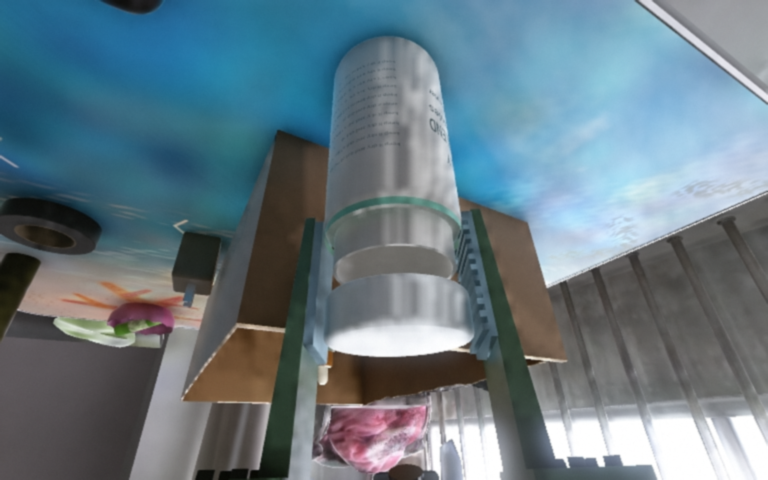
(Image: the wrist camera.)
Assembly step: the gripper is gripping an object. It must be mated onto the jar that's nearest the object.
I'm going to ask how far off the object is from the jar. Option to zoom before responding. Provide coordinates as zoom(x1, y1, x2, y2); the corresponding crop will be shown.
zoom(250, 150, 490, 390)
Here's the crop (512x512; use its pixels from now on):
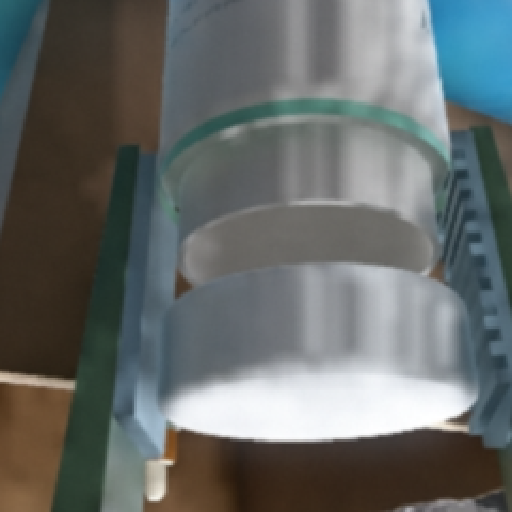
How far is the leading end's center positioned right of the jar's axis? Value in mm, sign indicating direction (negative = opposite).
0.4
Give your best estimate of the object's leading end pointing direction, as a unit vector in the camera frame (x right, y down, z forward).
[-0.03, -0.88, 0.48]
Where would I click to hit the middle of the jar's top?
(308, 263)
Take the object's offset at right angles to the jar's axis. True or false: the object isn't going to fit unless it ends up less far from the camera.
True
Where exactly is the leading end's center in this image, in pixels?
(313, 318)
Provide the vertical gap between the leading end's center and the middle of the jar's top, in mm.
6.8 mm
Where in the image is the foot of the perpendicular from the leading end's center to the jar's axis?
(310, 302)
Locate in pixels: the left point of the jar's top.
(176, 268)
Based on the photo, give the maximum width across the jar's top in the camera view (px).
264 px
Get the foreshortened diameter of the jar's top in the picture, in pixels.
110 px
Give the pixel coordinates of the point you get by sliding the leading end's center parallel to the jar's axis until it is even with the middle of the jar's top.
(311, 281)
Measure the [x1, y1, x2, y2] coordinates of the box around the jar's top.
[176, 200, 440, 309]
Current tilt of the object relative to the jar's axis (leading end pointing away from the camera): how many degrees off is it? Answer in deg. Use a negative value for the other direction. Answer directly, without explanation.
-1
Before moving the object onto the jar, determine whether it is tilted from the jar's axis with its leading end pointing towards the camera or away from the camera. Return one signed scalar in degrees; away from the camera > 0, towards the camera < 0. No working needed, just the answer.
-1
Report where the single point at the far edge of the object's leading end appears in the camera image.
(314, 360)
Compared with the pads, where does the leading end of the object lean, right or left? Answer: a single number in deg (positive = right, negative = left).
0
